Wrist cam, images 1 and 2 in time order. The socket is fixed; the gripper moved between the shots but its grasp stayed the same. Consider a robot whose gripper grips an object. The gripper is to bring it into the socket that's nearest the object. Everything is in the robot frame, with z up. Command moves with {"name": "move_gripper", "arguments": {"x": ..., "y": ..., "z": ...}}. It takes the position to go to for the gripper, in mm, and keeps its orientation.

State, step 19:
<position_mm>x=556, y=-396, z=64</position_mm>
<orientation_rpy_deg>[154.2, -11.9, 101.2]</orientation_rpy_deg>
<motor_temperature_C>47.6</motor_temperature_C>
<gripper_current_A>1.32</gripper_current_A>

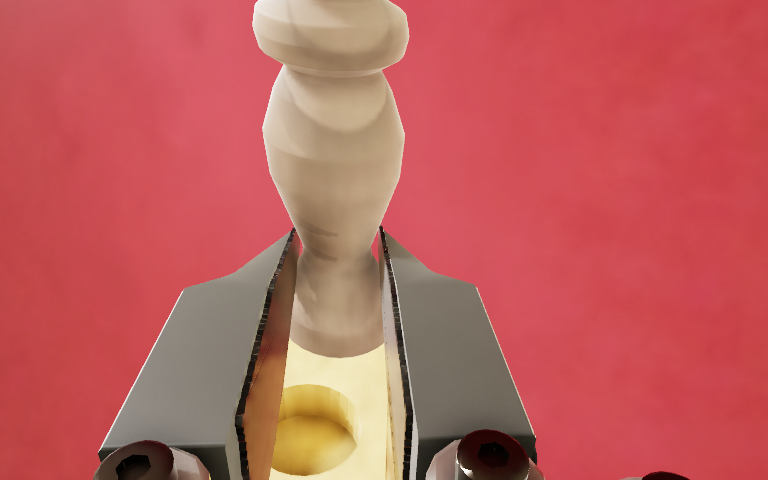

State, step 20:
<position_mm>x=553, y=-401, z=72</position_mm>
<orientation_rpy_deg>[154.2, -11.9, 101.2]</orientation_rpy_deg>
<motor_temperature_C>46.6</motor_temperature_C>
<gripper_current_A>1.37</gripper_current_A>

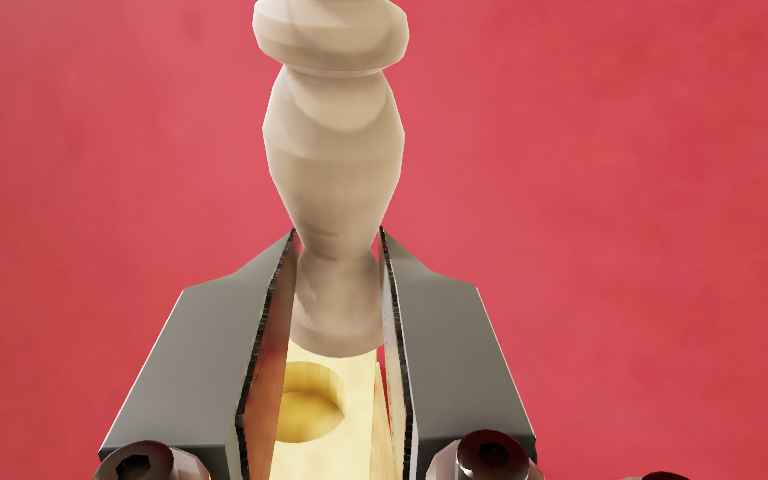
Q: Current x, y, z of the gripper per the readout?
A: x=553, y=-401, z=72
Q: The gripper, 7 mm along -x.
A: {"name": "move_gripper", "arguments": {"x": 546, "y": -401, "z": 72}}
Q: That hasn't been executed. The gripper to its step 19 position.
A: {"name": "move_gripper", "arguments": {"x": 556, "y": -396, "z": 64}}
